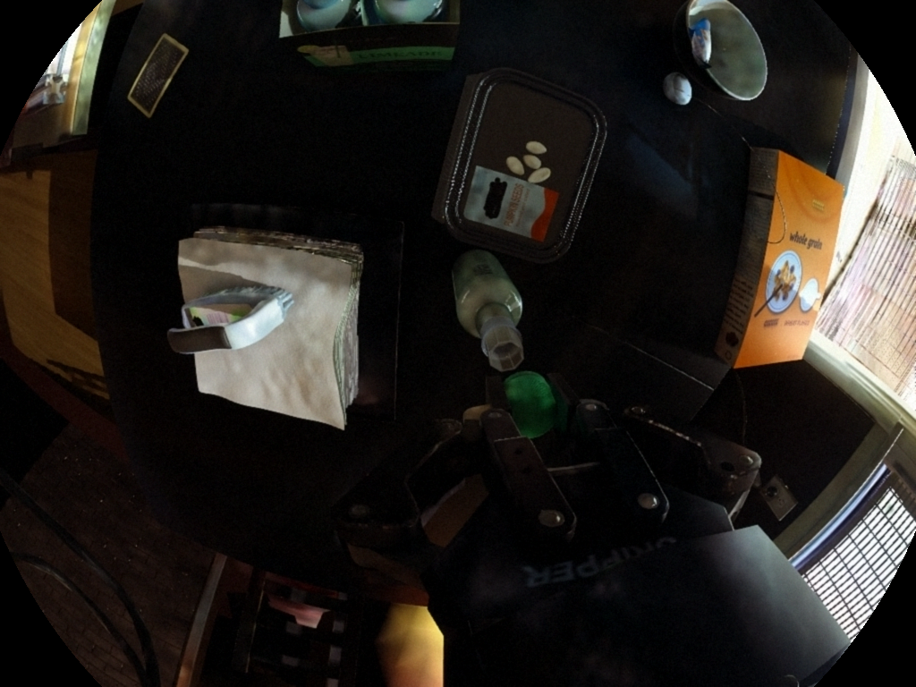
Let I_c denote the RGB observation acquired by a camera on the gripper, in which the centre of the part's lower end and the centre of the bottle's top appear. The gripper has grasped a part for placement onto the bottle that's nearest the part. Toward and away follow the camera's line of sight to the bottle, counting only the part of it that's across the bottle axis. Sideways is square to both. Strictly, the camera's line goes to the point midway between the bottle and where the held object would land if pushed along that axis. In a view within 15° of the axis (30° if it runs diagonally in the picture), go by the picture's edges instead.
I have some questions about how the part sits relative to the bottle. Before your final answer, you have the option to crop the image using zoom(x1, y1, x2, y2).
zoom(460, 320, 590, 450)
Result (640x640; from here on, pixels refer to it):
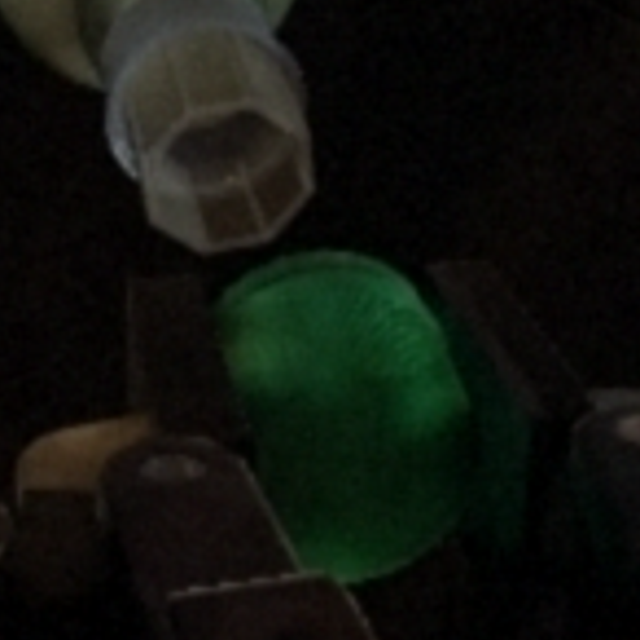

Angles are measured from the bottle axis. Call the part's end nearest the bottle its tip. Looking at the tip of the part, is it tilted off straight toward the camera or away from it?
Away

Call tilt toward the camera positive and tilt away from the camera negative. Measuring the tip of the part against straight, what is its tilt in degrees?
-3.4°

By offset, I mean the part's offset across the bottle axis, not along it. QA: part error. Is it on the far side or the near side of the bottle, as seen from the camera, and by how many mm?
Far side, 5.9 mm

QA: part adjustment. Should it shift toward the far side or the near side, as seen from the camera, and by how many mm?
Near side, 5.9 mm

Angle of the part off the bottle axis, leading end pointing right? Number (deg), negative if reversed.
+0.7

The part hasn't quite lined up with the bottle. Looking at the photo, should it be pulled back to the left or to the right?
It should be pulled back to the left.
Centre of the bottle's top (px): [229, 177]
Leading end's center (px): [311, 356]
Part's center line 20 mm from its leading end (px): [351, 479]
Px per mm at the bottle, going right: 8.9
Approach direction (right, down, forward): [-0.06, -0.48, 0.87]
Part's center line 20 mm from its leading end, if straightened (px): [356, 487]
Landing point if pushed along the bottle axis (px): [260, 212]
